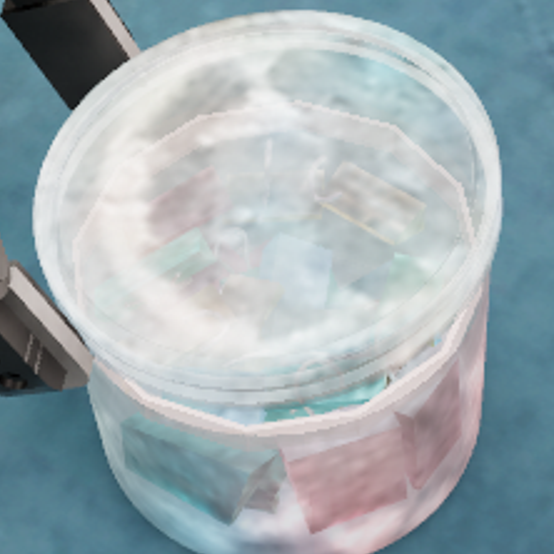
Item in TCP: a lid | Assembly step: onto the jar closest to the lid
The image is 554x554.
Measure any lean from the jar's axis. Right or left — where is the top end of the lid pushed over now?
It is pushed over to the left.
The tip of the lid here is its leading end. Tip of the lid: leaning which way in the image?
Right
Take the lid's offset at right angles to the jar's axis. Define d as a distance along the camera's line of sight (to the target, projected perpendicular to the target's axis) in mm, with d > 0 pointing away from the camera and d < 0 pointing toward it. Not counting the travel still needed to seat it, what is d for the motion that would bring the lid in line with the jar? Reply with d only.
-1.5
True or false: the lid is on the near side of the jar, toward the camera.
False
